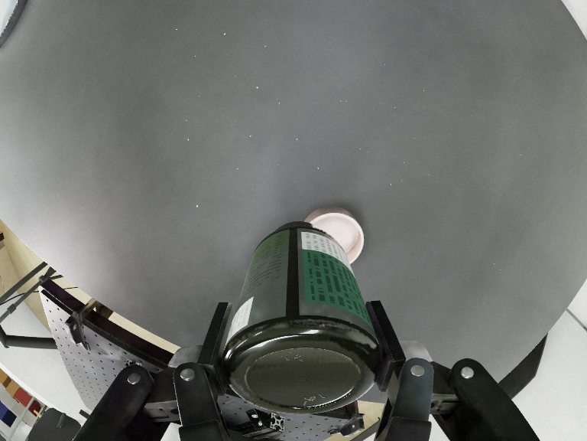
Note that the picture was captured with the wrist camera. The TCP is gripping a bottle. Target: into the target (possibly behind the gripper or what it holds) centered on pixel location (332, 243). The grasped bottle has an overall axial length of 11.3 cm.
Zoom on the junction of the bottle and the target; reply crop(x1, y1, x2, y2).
crop(140, 150, 430, 440)
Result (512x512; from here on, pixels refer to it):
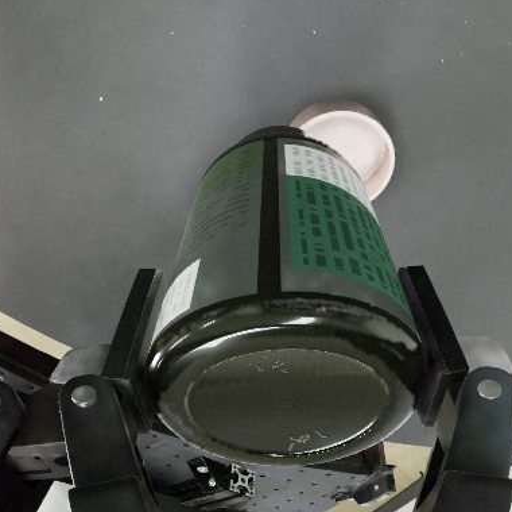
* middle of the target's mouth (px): (339, 164)
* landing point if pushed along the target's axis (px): (279, 158)
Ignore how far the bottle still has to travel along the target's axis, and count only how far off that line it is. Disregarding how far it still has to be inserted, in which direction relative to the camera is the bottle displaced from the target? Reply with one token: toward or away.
toward
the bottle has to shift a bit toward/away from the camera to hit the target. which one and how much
away, 8 mm
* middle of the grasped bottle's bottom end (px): (280, 178)
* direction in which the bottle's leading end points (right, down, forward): [0.00, -0.35, 0.94]
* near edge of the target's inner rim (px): (333, 115)
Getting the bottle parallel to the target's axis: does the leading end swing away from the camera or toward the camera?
toward
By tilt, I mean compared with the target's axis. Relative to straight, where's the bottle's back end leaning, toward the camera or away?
It's leaning toward the camera.
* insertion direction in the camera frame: [0.01, -0.37, 0.93]
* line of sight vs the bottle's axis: 27°
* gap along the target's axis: 19 mm
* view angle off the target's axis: 28°
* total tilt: 2°
